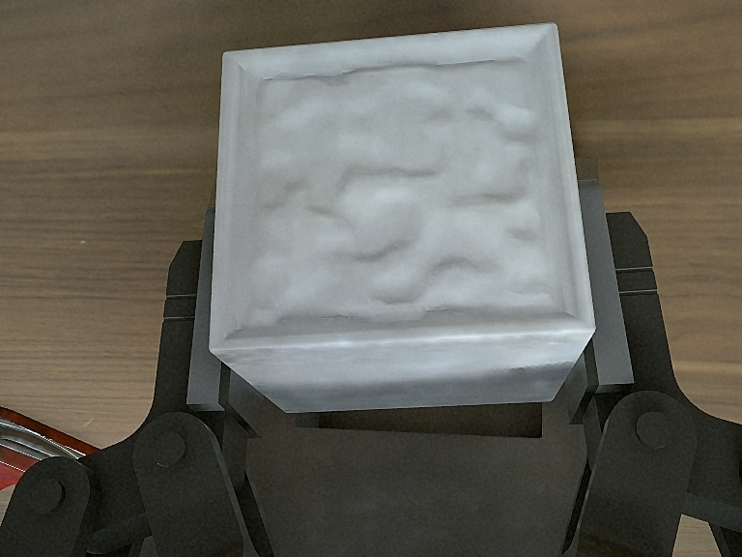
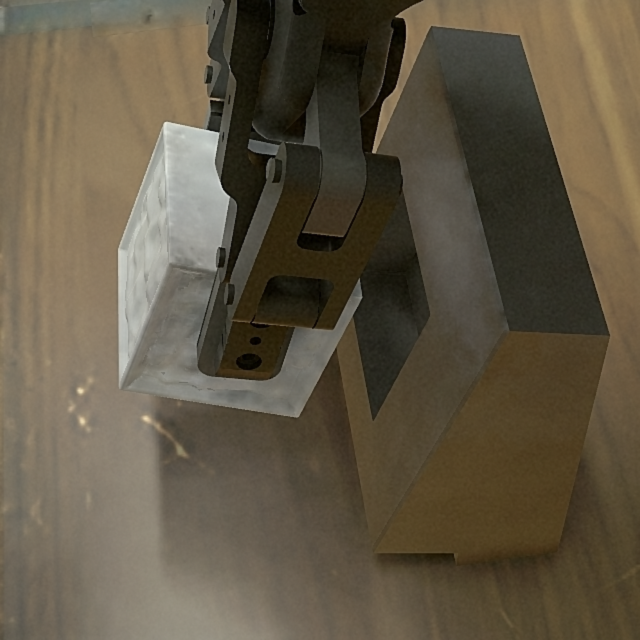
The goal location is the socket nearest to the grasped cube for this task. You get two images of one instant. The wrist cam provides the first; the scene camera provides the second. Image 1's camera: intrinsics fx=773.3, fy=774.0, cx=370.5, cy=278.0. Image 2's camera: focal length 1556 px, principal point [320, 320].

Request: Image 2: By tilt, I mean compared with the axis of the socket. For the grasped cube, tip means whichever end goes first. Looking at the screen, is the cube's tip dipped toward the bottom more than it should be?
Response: Yes
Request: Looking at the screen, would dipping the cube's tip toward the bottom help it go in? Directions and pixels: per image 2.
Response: No
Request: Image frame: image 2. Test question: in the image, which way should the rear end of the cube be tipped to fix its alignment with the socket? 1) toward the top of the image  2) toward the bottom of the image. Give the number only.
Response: 2
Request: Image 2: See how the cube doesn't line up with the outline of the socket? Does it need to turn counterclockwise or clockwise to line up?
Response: clockwise
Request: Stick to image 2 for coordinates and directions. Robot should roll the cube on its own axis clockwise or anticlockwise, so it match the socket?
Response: clockwise
